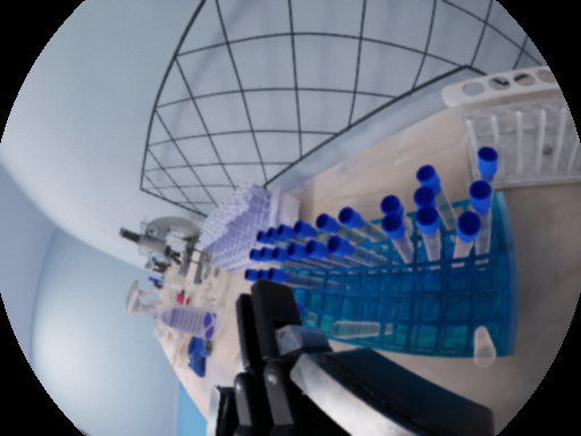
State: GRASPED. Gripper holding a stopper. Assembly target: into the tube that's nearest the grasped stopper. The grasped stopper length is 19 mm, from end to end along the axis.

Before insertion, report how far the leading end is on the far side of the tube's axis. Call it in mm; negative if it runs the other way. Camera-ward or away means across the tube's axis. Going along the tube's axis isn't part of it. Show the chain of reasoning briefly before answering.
Leading end at (298, 311), tube at (337, 329)
Gap along the axis ≈ 34.7 mm
Pushed straight in, it lands at (335, 315)
Its miss has a component of 3.0 px away from the camera
Scale that way ≈ 1.22 px/mm
Offset = 3.0 / 1.22 = 2.5 mm
Answer: 2.5
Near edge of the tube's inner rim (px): (343, 330)
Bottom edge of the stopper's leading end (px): (295, 320)
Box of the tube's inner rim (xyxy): [331, 322, 343, 337]
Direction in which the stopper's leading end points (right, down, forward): [0.78, 0.53, 0.35]
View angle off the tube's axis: 36°
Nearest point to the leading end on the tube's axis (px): (299, 328)
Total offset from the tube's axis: 9.7 mm
